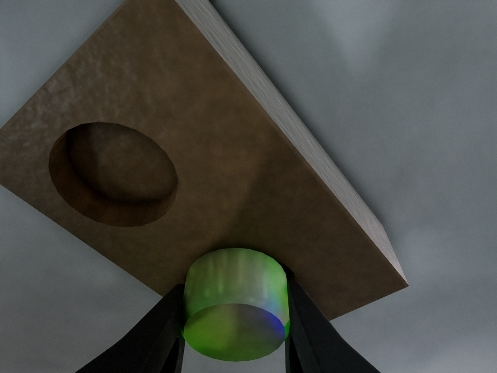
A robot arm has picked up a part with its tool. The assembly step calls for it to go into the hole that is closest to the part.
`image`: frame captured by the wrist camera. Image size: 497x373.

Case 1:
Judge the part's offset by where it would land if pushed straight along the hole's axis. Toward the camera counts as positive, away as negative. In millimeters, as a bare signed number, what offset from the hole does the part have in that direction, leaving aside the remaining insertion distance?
4
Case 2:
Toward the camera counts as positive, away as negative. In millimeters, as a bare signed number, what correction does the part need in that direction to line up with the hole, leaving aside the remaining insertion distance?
-4
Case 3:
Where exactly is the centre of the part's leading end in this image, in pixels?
(236, 283)
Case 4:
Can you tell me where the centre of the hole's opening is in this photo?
(249, 290)
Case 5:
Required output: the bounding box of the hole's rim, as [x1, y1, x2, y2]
[199, 255, 299, 321]
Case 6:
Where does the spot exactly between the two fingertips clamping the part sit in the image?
(236, 297)
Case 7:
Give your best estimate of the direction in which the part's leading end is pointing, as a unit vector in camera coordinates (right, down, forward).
[0.01, -0.59, 0.81]
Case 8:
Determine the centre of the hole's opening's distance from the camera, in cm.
12.0 cm
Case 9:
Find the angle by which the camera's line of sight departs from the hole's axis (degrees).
51.1
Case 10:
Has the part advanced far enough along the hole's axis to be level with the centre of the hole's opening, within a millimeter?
yes
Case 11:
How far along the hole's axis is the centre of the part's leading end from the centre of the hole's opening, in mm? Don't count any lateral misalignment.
1 mm
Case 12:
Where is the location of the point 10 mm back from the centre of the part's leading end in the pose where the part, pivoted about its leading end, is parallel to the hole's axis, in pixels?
(235, 311)
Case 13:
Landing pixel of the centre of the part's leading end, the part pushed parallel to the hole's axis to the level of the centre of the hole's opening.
(236, 281)
